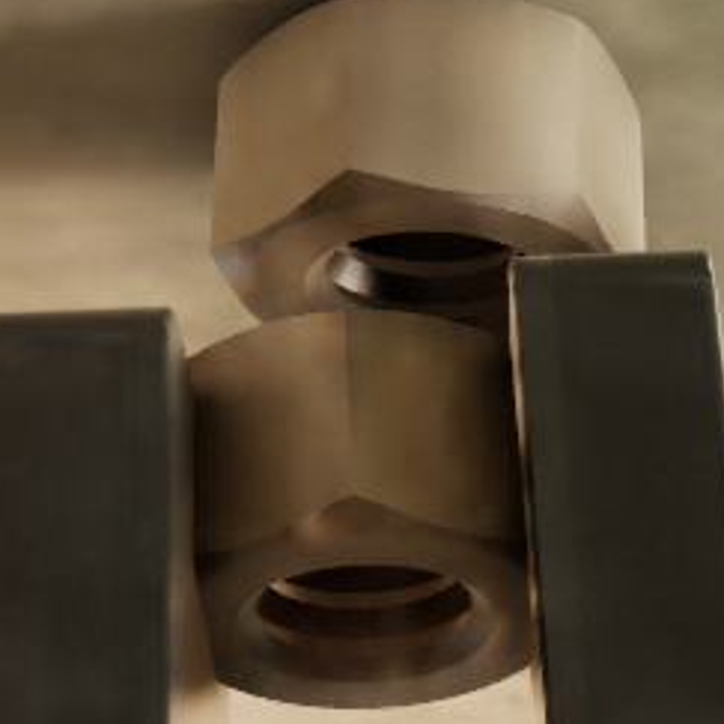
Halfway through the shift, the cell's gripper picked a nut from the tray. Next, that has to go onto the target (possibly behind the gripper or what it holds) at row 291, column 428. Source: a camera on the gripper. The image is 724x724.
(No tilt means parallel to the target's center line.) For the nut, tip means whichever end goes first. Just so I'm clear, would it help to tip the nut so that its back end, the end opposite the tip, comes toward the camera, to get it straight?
No
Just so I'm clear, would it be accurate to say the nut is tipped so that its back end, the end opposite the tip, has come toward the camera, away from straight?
Yes
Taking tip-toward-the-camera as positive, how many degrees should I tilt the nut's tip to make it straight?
5 degrees
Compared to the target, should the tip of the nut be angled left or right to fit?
Right.
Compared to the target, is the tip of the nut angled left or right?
Left.
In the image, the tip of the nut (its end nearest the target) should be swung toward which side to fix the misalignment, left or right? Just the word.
right
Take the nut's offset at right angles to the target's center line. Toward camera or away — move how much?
3.5 mm toward the camera.
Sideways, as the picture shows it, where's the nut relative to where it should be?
Too far left
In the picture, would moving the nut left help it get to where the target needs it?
No
